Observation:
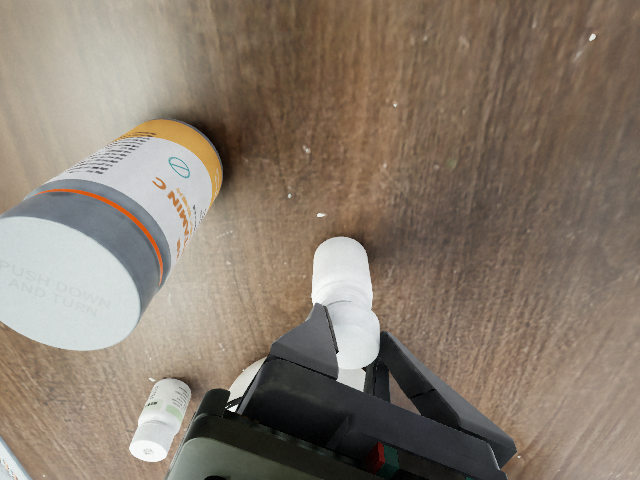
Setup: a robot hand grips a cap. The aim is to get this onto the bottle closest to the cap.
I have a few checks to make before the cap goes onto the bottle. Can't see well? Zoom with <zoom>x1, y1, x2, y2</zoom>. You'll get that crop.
<zoom>310, 270, 410, 370</zoom>
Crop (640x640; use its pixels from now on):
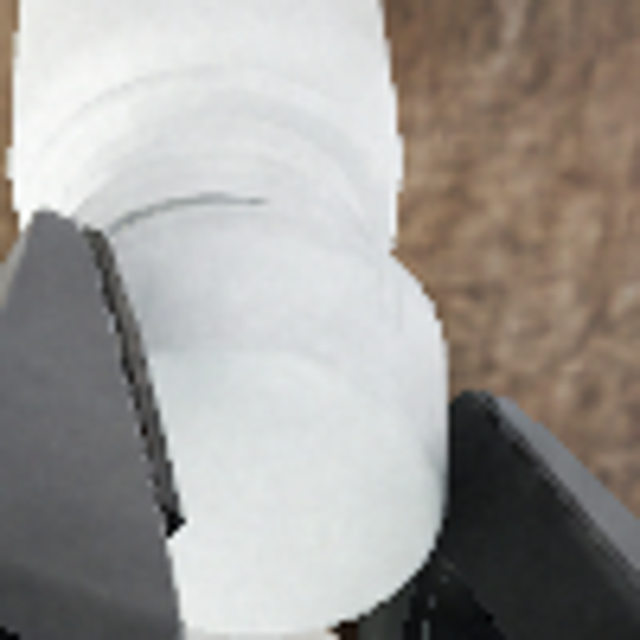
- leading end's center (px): (247, 351)
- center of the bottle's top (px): (211, 320)
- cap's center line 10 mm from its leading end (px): (240, 448)
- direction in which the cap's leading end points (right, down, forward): [0.12, -0.52, 0.85]
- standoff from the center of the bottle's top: 0.004 m
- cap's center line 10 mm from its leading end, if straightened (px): (253, 448)
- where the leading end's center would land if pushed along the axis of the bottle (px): (245, 318)
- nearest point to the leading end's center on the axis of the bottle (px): (213, 352)
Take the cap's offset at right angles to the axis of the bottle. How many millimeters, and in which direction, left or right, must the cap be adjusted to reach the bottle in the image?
3 mm, left
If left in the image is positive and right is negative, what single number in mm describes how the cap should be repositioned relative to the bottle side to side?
+3 mm
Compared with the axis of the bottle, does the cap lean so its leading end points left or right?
right
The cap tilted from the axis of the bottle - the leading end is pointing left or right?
right
